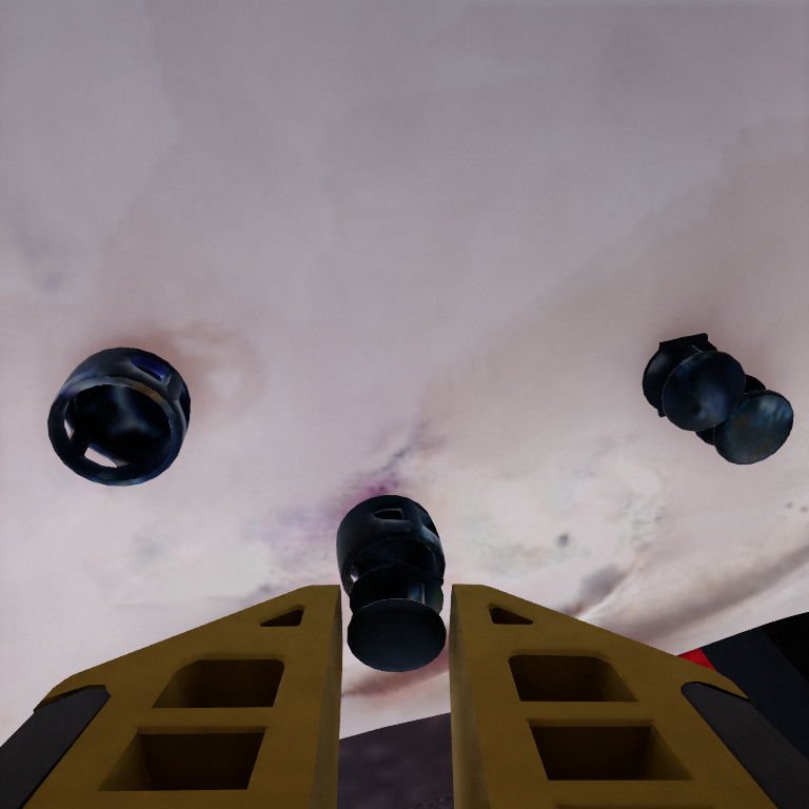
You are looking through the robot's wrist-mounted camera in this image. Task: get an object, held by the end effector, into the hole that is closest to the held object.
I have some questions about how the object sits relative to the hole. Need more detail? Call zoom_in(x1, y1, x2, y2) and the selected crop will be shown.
zoom_in(260, 460, 480, 680)
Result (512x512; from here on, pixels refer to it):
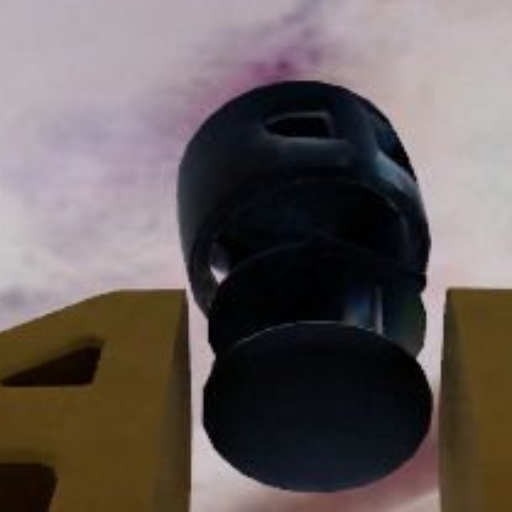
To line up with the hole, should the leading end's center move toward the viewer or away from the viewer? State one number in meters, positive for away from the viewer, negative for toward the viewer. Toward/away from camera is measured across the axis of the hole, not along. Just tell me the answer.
+0.0027
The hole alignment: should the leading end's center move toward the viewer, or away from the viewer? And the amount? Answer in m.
away, 0.0027 m
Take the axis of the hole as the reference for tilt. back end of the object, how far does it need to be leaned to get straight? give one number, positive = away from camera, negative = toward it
-4°
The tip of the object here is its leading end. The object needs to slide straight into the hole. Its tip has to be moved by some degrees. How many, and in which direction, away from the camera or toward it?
4 degrees, away from the camera.
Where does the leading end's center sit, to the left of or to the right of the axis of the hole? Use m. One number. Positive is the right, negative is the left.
-0.0005
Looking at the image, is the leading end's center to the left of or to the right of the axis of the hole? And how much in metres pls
left, 0.0005 m
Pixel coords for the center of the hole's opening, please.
(312, 266)
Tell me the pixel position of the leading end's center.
(316, 318)
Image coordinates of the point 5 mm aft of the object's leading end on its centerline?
(317, 384)
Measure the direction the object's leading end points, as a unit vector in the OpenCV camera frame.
[-0.01, -0.52, 0.85]
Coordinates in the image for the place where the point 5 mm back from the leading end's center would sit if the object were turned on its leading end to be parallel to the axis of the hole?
(330, 377)
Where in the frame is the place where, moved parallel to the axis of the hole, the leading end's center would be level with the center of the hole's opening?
(297, 236)
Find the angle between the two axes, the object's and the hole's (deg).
11 degrees
